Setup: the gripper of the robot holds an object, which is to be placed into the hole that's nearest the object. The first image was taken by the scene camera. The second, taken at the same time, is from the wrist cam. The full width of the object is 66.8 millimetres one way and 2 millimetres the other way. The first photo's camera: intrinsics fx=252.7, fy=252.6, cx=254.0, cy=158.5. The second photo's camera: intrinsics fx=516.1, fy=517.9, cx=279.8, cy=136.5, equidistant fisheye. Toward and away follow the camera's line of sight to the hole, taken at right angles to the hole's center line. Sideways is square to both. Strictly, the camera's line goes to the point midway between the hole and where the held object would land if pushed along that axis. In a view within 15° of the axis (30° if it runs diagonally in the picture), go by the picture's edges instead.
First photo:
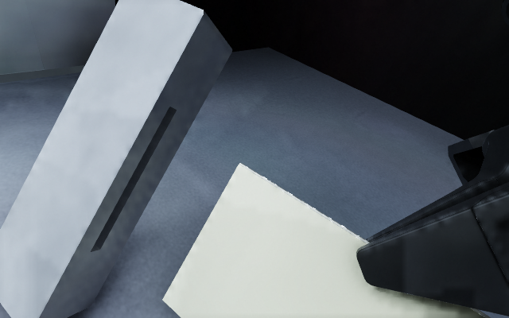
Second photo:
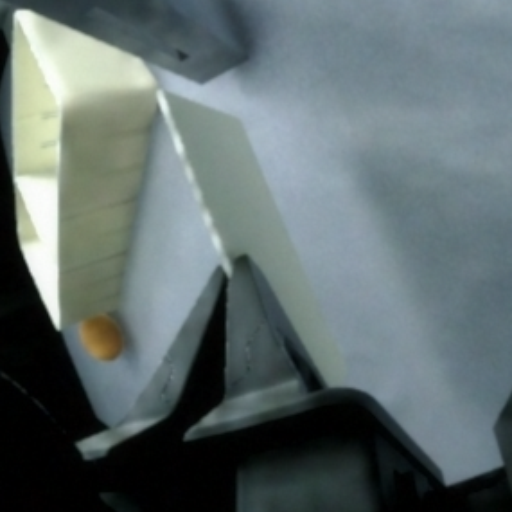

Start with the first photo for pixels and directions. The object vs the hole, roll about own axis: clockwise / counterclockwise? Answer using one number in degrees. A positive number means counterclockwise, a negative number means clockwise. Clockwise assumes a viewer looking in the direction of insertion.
0
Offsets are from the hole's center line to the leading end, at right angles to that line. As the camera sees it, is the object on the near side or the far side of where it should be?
the far side
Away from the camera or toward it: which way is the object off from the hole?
away
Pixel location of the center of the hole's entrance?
(133, 180)
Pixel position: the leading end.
(201, 231)
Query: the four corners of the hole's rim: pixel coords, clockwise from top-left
(169, 106), (176, 109), (100, 249), (90, 252)
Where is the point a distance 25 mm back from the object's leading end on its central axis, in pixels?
(249, 269)
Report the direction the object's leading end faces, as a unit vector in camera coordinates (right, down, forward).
[-0.81, -0.49, 0.32]
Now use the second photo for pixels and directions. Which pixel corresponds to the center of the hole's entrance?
(144, 38)
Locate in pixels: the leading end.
(204, 106)
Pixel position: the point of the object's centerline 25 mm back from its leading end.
(230, 171)
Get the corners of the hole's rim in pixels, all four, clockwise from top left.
(84, 14), (95, 6), (190, 56), (181, 61)
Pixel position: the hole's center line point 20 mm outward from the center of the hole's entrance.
(162, 84)
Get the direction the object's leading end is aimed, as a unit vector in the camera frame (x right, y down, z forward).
[-0.39, -0.90, 0.20]
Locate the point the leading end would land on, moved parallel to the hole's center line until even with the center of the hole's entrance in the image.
(172, 27)
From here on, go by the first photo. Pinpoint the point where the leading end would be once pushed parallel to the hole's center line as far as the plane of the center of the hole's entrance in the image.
(146, 189)
